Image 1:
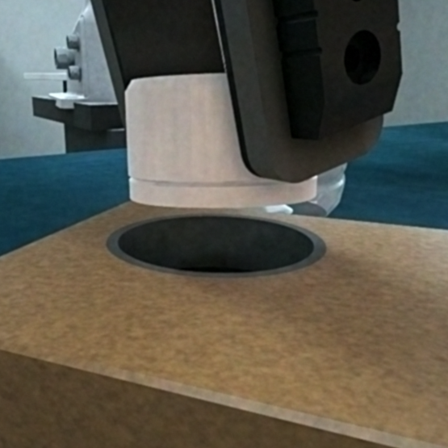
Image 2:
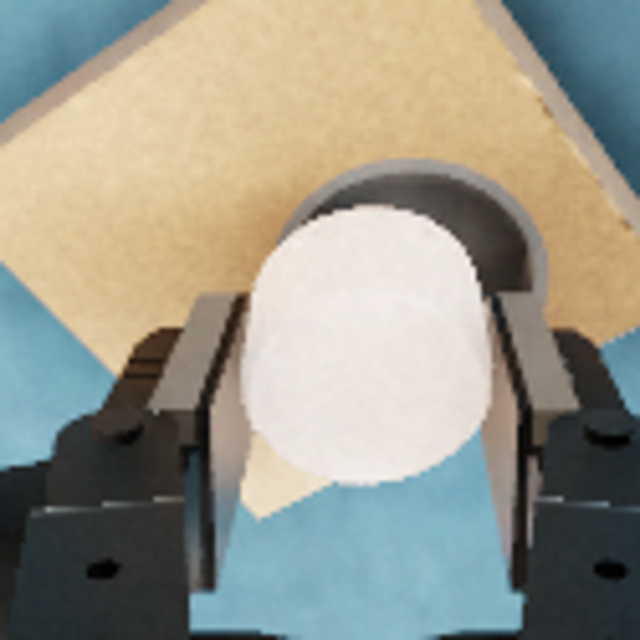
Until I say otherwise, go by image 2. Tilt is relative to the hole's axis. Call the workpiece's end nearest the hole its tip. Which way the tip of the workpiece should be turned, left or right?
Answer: It should be turned to the right.

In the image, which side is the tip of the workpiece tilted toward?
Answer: Left

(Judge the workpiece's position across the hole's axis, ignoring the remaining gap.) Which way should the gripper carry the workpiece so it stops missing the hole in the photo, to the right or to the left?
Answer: It should carry it to the right.

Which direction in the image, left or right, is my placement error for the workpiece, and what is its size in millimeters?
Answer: Left, 6.0 mm

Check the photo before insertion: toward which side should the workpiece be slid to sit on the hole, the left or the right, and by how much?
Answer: The right, 6.0 mm

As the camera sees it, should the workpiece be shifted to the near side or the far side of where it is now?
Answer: the far side
